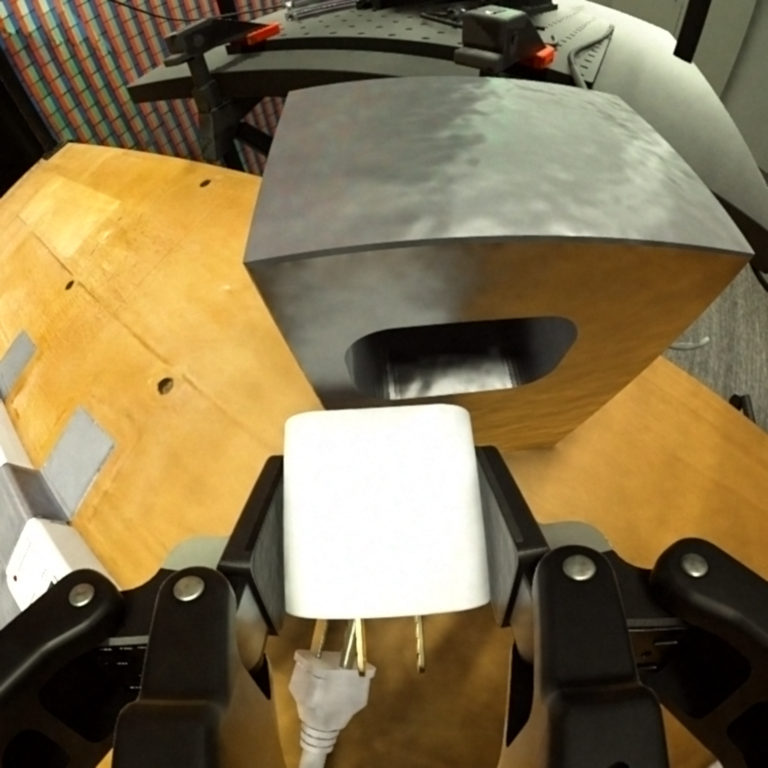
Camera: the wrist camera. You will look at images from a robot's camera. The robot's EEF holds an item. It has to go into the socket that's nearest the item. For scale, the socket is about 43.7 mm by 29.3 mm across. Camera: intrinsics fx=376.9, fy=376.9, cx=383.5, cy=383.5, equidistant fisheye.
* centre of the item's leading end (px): (377, 428)
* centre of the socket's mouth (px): (463, 363)
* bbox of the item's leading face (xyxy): [285, 403, 469, 447]
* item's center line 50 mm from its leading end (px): (390, 642)
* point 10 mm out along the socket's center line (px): (472, 412)
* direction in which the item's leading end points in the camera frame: [-0.06, -0.90, 0.43]
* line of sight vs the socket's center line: 64°
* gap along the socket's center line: 4.1 mm
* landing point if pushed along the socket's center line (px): (376, 412)

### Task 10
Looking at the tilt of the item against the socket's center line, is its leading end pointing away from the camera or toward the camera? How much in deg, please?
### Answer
away, 1°

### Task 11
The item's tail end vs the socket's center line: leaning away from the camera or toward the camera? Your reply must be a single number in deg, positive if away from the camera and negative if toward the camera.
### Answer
-1

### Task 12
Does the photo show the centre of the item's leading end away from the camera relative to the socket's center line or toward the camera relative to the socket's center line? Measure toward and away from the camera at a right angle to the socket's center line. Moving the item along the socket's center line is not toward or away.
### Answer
away

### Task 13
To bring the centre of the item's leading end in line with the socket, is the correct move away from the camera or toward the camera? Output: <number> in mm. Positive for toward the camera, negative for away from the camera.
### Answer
21.0

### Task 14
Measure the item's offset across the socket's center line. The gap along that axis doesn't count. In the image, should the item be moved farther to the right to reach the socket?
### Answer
Yes

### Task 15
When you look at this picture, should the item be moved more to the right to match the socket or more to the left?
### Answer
right

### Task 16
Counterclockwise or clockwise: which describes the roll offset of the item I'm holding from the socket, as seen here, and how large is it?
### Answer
Clockwise, 3°.

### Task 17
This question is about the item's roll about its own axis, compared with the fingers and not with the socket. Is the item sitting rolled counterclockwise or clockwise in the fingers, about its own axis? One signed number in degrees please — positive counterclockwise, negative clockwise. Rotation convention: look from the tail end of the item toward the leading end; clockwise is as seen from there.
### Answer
-1
